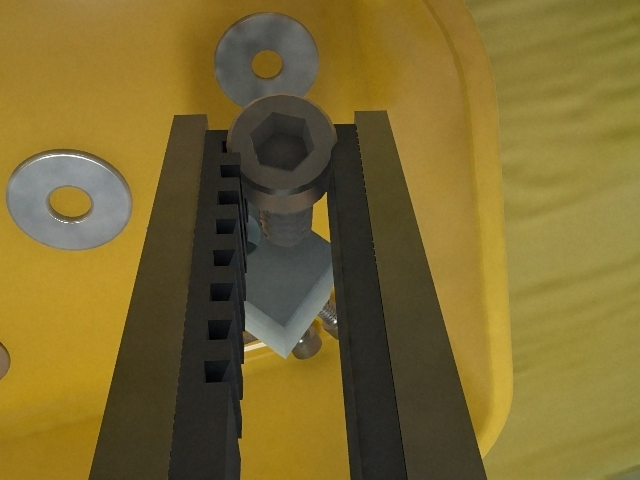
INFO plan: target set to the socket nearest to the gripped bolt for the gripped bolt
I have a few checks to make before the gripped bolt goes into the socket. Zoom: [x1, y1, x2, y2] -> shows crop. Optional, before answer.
[180, 70, 420, 310]
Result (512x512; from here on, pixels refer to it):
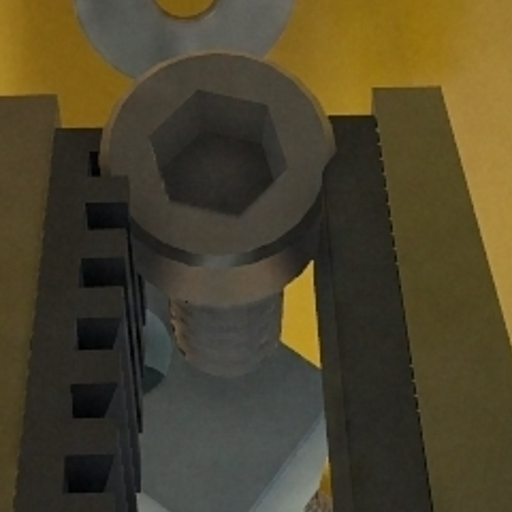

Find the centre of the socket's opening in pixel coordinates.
[119, 351]

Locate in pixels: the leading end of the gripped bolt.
[227, 326]

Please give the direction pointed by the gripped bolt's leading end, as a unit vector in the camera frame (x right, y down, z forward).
[-0.03, 0.27, 0.96]

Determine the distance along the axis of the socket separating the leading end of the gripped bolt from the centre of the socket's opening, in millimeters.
17

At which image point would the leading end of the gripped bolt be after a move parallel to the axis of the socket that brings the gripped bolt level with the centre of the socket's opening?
[228, 392]

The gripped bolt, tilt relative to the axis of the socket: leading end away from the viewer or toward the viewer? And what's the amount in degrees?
0°

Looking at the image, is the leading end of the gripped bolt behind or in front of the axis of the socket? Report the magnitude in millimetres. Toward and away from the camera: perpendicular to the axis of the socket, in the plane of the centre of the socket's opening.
5 mm in front
